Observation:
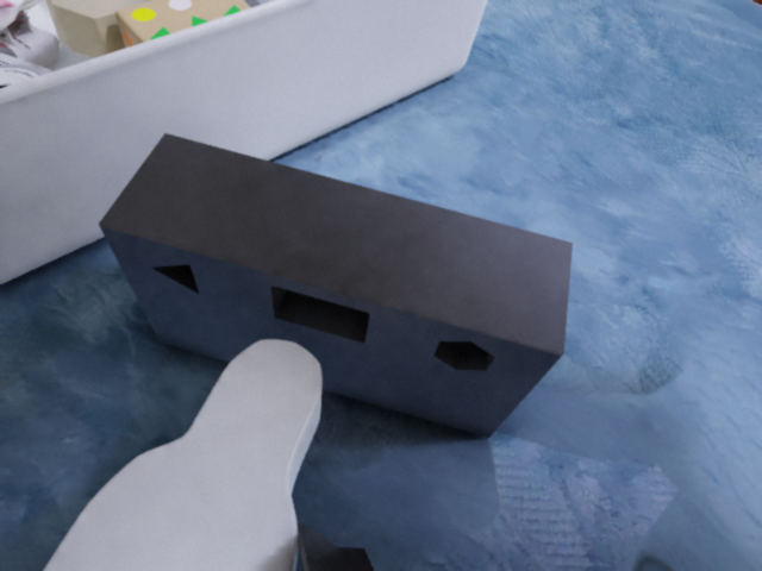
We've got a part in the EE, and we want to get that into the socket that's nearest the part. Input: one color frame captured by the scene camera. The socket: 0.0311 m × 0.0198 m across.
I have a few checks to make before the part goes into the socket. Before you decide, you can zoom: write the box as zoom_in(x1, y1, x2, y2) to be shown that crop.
zoom_in(30, 141, 460, 571)
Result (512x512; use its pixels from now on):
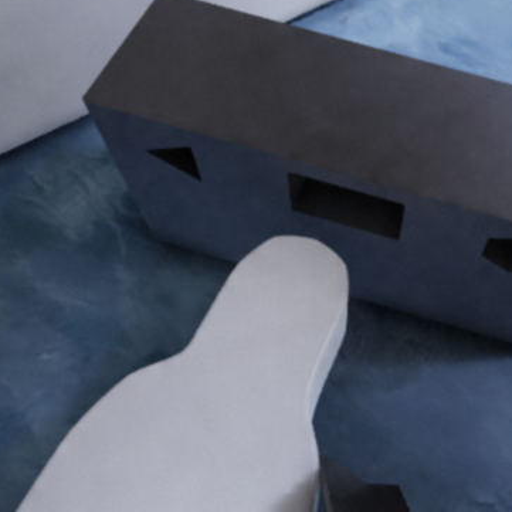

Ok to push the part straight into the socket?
No. Tilt the part's tail end 6 deg right and 2 deg farther from the camera, pivoting on its leading end. Move the part 2.6 mm right and 7.5 mm closer to the camera. Then push it straight in.

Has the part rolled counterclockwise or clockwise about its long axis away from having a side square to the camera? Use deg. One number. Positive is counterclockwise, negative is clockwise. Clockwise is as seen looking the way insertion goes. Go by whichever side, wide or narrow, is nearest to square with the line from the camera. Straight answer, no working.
14

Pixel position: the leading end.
[316, 254]

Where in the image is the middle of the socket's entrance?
[345, 207]

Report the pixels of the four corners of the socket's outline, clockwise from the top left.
[286, 171], [405, 204], [399, 240], [291, 209]

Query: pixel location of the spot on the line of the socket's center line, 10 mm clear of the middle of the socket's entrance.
[333, 239]

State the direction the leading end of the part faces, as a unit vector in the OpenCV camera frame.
[0.34, -0.74, 0.58]

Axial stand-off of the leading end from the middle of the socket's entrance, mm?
12.2 mm

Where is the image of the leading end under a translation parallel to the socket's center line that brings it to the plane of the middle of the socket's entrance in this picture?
[331, 216]

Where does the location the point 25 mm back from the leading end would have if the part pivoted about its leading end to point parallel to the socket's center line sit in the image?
[280, 344]

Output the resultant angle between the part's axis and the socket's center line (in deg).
6
